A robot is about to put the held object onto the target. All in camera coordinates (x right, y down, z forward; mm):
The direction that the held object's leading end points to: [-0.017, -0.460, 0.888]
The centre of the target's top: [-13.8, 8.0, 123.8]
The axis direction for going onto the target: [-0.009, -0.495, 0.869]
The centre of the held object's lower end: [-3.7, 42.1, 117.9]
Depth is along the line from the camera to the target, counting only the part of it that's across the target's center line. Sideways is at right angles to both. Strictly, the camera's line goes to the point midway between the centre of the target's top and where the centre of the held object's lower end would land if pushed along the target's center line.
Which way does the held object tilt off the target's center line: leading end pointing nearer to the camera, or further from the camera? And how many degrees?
Further, 2 degrees
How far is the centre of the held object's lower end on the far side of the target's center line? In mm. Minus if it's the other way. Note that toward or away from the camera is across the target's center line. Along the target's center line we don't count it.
25.6
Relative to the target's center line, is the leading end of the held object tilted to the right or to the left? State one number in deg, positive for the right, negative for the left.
0
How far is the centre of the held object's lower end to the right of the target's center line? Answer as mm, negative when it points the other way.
12.5
